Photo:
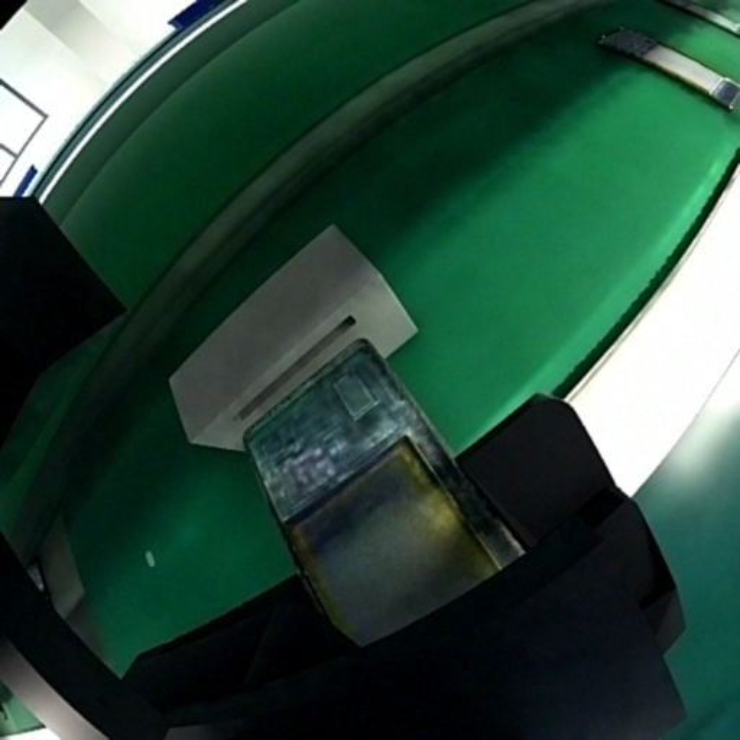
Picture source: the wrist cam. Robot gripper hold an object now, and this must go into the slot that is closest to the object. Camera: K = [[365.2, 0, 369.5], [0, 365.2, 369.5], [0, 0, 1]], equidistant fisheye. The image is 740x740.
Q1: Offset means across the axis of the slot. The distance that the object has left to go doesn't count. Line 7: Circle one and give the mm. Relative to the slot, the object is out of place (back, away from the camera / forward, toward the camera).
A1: Back, away from the camera, 2 mm

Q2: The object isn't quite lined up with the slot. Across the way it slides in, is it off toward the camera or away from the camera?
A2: away

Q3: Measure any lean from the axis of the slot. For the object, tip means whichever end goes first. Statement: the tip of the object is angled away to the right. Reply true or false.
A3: true

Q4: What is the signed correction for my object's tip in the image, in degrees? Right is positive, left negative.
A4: -3°

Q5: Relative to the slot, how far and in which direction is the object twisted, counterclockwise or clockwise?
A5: It's twisted 2° clockwise.

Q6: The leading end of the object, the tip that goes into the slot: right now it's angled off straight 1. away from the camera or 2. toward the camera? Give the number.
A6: 1
